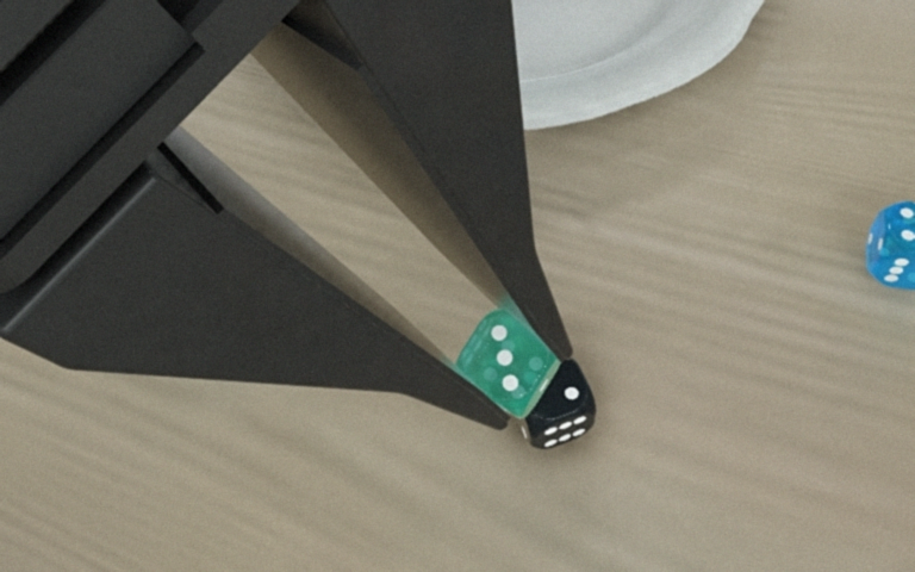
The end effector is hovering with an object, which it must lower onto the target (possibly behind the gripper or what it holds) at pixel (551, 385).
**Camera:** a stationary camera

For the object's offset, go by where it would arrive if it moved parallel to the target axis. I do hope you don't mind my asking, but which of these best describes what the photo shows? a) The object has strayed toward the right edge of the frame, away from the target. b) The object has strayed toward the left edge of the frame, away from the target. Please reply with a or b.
b
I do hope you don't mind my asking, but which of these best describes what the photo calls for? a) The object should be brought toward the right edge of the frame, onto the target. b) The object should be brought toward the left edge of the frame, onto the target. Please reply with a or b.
a
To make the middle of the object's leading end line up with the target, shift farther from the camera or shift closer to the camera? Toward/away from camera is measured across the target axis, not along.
Farther
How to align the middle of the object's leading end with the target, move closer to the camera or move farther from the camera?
Farther
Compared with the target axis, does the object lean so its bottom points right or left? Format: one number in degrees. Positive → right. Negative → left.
4
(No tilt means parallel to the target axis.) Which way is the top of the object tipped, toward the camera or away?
toward
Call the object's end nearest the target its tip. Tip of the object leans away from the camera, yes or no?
Yes
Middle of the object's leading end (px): [513, 368]
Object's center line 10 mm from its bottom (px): [507, 361]
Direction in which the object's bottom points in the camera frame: [0.16, 0.23, 0.96]
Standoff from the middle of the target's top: 11 mm
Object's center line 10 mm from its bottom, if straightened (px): [511, 341]
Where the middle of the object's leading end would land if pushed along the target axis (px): [514, 395]
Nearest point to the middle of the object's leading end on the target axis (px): [551, 358]
